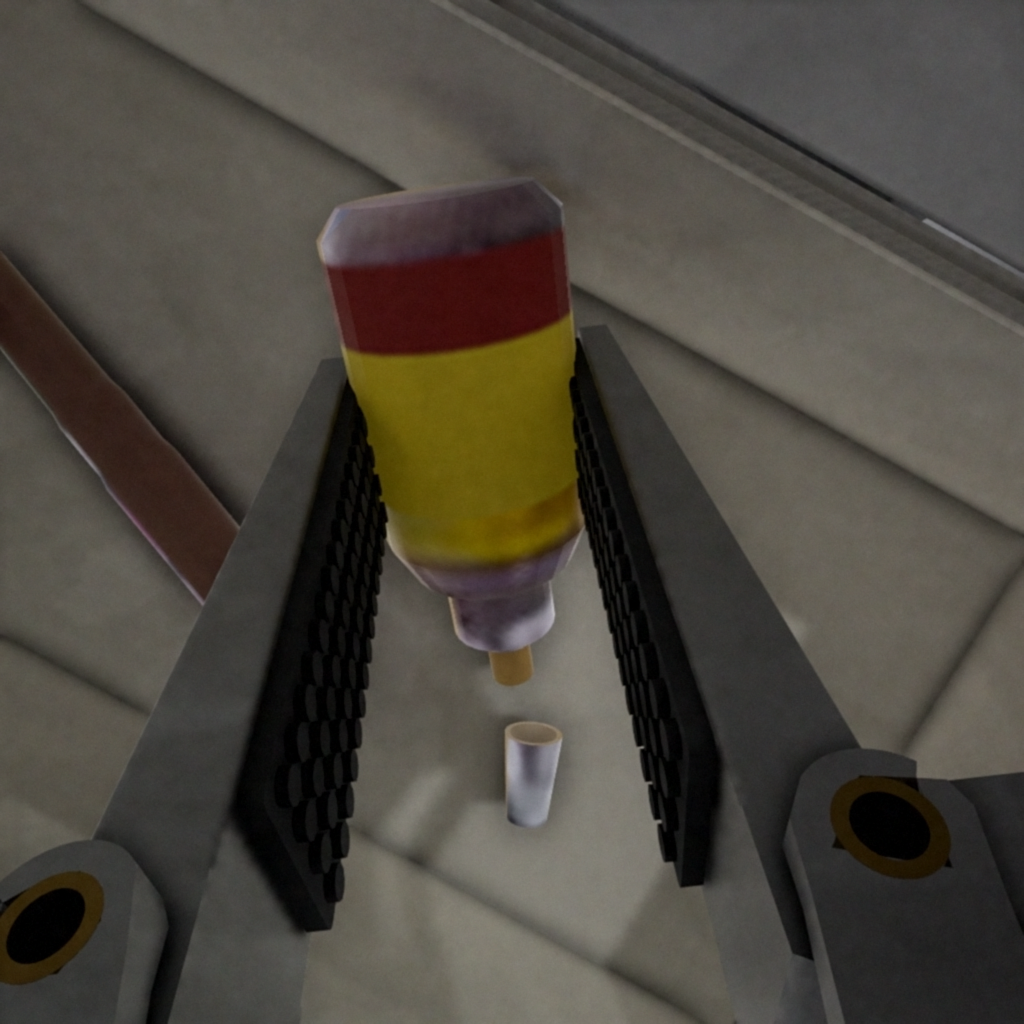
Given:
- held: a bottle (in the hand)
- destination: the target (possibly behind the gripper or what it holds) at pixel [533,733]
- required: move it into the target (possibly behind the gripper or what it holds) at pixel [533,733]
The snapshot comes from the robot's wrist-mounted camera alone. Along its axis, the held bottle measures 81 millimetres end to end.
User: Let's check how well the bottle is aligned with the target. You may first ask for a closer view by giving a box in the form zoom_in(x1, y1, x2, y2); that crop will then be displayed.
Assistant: zoom_in(330, 480, 680, 830)
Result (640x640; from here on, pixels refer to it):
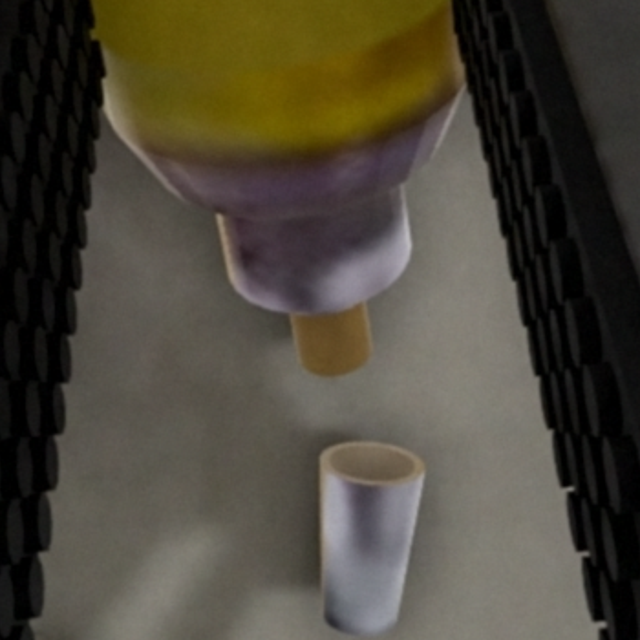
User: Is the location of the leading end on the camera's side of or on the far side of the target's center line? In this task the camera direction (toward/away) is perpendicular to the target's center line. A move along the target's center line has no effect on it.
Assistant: camera's side
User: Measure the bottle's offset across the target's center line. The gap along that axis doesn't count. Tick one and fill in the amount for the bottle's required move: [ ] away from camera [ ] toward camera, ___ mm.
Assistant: Away from camera, 2.2 mm
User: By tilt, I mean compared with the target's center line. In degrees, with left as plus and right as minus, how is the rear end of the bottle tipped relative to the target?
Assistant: +10.6°
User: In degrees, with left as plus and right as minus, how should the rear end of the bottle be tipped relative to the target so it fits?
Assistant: -10.6°
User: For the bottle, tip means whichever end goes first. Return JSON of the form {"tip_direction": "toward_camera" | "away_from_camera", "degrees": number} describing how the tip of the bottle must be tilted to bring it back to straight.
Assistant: {"tip_direction": "toward_camera", "degrees": 21.9}
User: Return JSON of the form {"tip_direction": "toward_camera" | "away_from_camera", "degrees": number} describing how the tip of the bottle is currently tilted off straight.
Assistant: {"tip_direction": "away_from_camera", "degrees": 21.9}
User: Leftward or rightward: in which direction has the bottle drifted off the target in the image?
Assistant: Leftward
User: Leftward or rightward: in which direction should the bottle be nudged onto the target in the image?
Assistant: Rightward
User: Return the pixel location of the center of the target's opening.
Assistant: (372, 463)
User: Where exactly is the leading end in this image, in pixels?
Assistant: (335, 351)
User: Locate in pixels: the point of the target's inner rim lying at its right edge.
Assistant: (415, 467)
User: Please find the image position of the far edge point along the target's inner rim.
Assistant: (372, 446)
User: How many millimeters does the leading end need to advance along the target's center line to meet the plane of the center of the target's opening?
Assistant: 12.0 mm
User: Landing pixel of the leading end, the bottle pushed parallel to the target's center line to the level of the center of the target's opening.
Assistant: (325, 467)
